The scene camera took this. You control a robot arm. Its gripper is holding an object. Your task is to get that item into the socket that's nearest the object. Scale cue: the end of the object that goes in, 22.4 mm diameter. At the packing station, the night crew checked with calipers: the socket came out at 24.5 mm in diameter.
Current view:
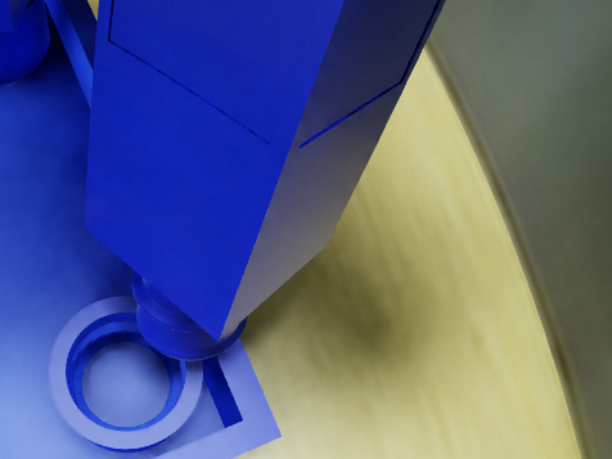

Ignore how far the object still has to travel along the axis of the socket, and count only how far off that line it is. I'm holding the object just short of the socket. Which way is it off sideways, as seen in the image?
Right.
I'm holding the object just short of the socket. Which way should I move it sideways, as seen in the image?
Left.
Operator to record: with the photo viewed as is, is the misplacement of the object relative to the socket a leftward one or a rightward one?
Rightward
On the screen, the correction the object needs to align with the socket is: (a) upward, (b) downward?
(b) downward
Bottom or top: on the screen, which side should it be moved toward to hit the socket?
bottom
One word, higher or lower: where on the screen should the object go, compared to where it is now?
lower
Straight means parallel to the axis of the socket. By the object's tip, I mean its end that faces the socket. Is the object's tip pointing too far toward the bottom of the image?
Yes
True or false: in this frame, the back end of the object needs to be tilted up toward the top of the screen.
False
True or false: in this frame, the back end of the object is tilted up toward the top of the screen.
True
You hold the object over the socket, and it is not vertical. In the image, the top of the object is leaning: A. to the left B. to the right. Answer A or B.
B
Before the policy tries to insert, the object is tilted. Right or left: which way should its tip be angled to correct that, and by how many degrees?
Right, 4 degrees
